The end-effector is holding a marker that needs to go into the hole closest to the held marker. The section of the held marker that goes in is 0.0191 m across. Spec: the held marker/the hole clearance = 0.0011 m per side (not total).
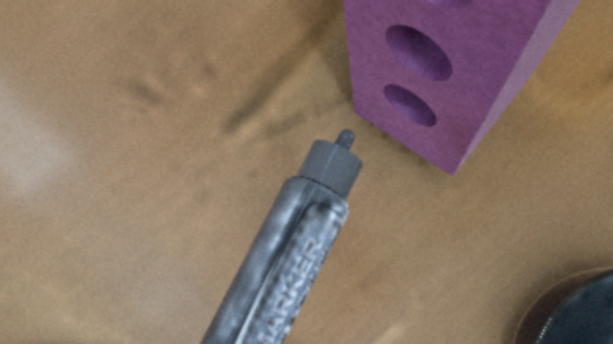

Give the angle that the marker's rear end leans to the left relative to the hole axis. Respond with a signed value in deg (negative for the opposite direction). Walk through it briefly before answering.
Leading end at (350, 130)
50 mm back along its center line: (263, 300)
If it were straight, that would be at (236, 282)
The difference has a component of 31.9 px to the right
At about 3.78 px/mm, that's 31.9 / 3.78 = 8.4 mm
Its rear end leans asin(8.4 / 50) = 10° that way, so its leading end points to the left
Answer: -10

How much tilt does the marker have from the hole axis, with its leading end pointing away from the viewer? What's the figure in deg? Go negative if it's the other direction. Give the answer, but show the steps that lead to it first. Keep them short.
If it were straight, the marker would be seen about 76° from end-on
It's seen about 69° from end-on
Its rear end leans 76 - 69 = 7° toward the viewer, so its leading end points away from the viewer
Answer: 7

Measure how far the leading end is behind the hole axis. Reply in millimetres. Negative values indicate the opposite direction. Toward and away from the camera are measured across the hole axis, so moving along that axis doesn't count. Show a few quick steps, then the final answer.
Leading end at (350, 130), hole at (418, 54)
Gap along the axis ≈ 28.0 mm
Pushed straight in, it lands at (417, 40)
Its miss has a component of 10.3 px toward the viewer
Scale that way ≈ 1.81 px/mm
Offset = 10.3 / 1.81 = 5.7 mm
Answer: -5.7
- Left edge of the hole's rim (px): (386, 29)
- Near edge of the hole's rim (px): (430, 38)
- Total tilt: 12 deg
